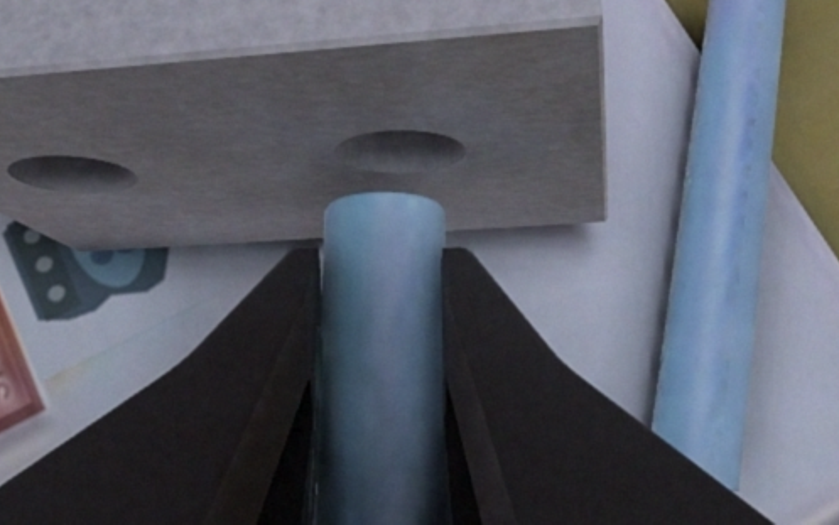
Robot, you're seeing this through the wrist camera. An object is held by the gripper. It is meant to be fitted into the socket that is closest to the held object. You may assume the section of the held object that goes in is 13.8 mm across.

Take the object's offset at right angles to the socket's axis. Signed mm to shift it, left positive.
-1.8 mm
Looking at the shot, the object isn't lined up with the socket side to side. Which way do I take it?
Right
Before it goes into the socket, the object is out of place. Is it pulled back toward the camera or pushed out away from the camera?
Pushed out
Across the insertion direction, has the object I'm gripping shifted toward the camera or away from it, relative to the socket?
It has shifted away from the camera.
